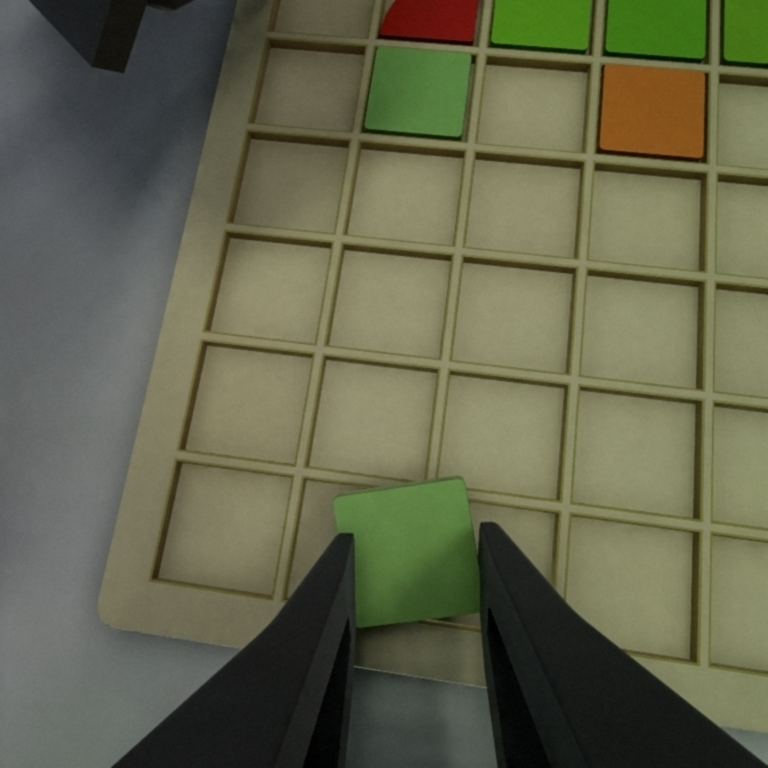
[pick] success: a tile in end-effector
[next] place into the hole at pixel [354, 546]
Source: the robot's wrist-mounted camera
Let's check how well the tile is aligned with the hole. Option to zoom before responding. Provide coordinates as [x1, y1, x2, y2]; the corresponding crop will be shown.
[200, 338, 630, 768]
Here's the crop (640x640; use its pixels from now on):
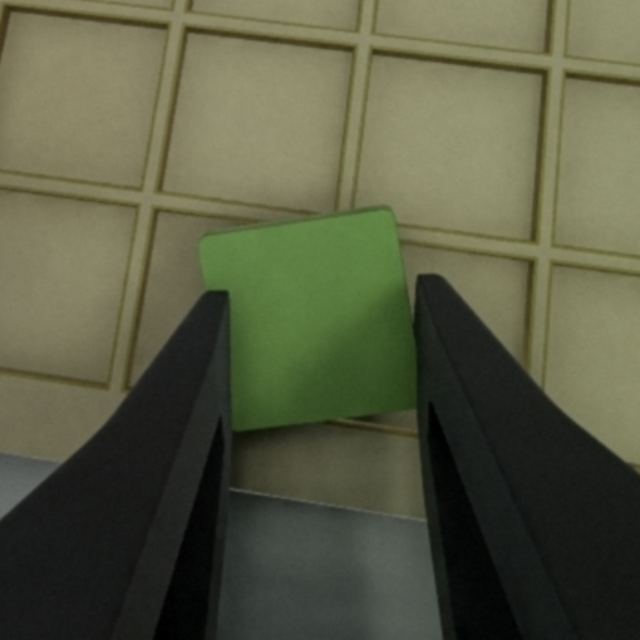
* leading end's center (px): [311, 313]
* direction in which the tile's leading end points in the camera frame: [0.11, -0.02, 0.99]
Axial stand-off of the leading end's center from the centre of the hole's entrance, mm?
Hard to tell when looking along the axis: about 12 to 27 mm. A side view would settle it.
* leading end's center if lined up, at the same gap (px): [218, 312]
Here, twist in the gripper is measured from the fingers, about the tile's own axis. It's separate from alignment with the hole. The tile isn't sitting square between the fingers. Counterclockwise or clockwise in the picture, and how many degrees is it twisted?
Counterclockwise, 9°
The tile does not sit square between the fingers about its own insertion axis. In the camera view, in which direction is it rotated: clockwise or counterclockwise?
Counterclockwise
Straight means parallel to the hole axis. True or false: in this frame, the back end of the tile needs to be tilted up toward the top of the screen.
True
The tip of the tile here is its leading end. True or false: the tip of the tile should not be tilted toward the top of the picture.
True
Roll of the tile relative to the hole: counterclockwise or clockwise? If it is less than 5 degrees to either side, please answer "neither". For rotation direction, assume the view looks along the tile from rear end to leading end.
counterclockwise
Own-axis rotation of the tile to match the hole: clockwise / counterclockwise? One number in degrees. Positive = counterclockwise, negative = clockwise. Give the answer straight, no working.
-16
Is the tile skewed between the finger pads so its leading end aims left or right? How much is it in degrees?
4 degrees right
